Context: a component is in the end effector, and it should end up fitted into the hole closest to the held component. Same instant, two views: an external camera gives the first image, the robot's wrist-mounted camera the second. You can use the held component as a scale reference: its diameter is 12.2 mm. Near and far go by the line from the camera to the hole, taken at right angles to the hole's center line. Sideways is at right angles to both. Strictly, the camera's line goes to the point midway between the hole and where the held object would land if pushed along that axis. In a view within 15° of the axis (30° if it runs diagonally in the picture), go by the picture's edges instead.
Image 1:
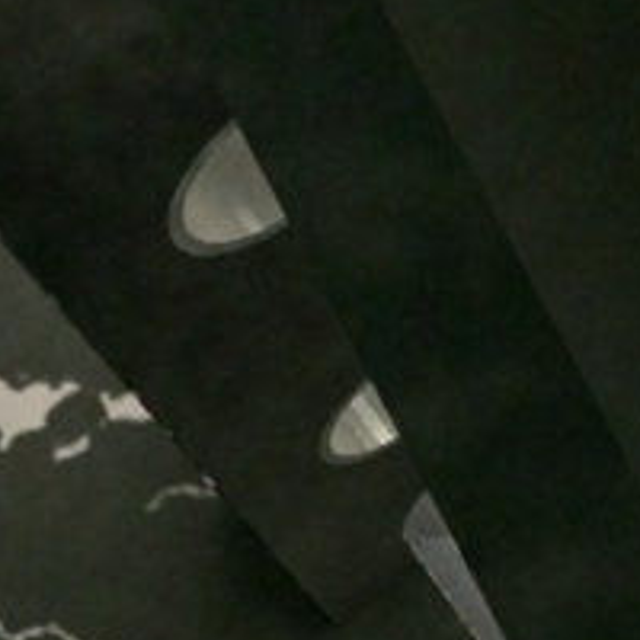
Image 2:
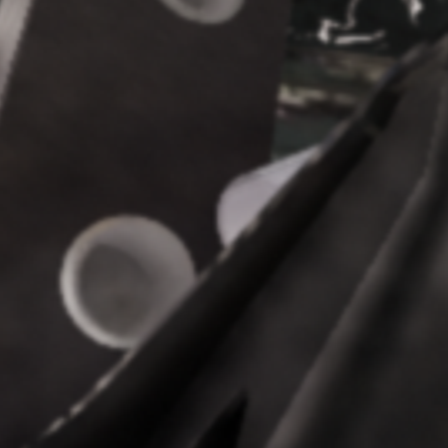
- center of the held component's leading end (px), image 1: [477, 488]
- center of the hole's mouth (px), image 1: [275, 164]
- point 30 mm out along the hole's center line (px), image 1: [528, 470]
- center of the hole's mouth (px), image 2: [132, 280]
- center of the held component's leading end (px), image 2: [262, 221]
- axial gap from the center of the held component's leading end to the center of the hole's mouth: 28.1 mm
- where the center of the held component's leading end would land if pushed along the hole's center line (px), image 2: [158, 268]
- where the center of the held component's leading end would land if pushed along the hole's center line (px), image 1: [248, 204]

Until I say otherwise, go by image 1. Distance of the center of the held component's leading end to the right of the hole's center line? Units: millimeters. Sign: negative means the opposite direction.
-3.5

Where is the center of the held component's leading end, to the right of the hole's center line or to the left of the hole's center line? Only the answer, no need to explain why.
left

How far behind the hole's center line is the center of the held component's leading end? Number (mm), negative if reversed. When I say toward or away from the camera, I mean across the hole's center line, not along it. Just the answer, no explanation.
2.3

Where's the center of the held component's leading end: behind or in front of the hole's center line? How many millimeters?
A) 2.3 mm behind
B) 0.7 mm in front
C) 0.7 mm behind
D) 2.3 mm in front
A

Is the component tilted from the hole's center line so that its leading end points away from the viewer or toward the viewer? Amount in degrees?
3 deg away

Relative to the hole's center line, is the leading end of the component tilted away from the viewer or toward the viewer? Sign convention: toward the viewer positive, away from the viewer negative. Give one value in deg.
-3

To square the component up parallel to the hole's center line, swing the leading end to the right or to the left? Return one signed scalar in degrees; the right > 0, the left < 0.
-2

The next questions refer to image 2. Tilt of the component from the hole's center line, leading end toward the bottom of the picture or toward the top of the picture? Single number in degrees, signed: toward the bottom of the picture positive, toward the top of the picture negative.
-3

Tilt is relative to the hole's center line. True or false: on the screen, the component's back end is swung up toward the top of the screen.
False
